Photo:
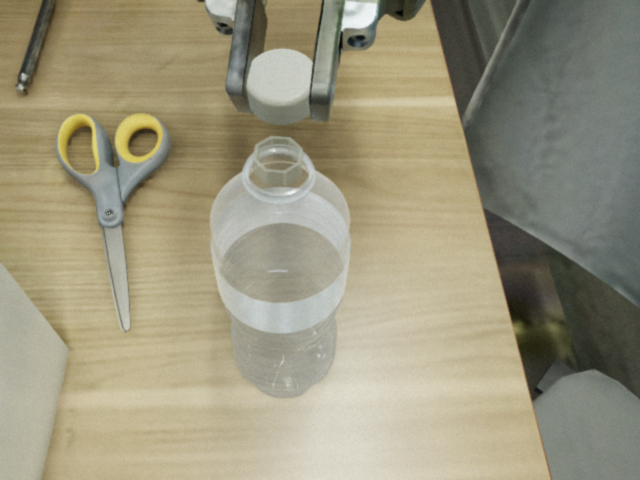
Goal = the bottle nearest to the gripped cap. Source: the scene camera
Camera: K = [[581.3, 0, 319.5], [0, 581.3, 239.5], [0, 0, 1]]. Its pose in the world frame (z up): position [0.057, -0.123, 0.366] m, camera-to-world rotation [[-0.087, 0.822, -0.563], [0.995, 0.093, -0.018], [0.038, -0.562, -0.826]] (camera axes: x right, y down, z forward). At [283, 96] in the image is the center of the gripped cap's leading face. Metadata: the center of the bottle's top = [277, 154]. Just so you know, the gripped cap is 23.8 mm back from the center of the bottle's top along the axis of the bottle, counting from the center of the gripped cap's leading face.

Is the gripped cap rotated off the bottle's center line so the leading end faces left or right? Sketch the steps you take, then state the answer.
Leading end at [283, 96]
10 mm back along its center line: [280, 77]
If it were straight, that would be at [282, 74]
The difference has a component of 1.8 px left
At about 2.91 px/mm, that's 1.8 / 2.91 = 0.6 mm
Its top leans asin(0.6 / 10) = 3° that way, so its leading end points right
Answer: right
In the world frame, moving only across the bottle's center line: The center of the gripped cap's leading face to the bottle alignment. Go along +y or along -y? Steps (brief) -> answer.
Move right ≈ -2.4 mm, along [-0.14, 0.99, 0.00]
Move to the far side ≈ -5.9 mm, along [-0.99, -0.14, 0.00]
y: -2.4 × 0.99 + -5.9 × -0.14 = -1.5 mm
Answer: -y
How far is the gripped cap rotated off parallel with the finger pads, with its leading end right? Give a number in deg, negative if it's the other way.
-1
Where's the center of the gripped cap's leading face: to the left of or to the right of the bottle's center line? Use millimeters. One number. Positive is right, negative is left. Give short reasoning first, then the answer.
Leading end at [283, 96], bottle at [277, 154]
Gap along the axis ≈ 23.8 mm
Pushed straight on, it lands at [283, 142]
Its miss has a component of 6.3 px right
Scale that way ≈ 2.57 px/mm
Offset = 6.3 / 2.57 = 2.5 mm
Answer: 2.5
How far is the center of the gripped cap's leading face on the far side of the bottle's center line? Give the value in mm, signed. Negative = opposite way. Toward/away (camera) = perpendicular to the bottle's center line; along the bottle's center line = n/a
5.9
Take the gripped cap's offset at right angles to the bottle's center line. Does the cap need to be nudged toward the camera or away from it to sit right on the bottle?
Toward it
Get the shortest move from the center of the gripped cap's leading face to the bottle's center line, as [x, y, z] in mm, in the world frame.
[6.2, -1.6, 0.0]
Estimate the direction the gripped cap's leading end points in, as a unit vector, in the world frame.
[-0.15, 0.04, -0.99]
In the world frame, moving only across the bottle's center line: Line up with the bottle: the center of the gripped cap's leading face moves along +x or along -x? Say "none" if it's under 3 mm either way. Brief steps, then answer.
Move right ≈ -2.4 mm, along [-0.14, 0.99, 0.00]
Move to the far side ≈ -5.9 mm, along [-0.99, -0.14, 0.00]
x: -2.4 × -0.14 + -5.9 × -0.99 = 6.2 mm
Answer: +x
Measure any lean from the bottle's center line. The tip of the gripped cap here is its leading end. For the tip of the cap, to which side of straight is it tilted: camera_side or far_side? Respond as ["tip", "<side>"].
["tip", "far_side"]
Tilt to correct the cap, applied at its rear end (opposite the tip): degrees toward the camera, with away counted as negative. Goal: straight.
-8°
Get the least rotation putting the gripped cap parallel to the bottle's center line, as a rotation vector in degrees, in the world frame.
[-2, -9, 0]
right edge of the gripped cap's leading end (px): [318, 94]
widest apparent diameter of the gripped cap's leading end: 70 px
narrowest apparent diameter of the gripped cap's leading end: 55 px
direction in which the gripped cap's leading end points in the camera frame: [0.02, 0.43, 0.90]
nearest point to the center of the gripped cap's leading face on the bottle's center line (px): [276, 107]
